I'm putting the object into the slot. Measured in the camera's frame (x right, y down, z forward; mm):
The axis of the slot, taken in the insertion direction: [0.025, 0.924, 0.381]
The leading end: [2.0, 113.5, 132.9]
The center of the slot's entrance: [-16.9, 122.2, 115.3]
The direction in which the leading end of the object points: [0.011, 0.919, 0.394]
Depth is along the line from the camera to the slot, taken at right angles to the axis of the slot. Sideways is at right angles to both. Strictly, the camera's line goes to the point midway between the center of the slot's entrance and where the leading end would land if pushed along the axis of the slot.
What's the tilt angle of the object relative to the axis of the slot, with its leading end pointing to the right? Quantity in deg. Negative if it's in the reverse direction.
-1

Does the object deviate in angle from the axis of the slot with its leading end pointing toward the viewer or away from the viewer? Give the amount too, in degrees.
Away, 1°

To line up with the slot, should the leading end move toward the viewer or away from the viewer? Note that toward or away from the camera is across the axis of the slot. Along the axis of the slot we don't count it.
Toward

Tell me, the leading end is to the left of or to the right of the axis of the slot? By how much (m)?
Right, 0.0218 m
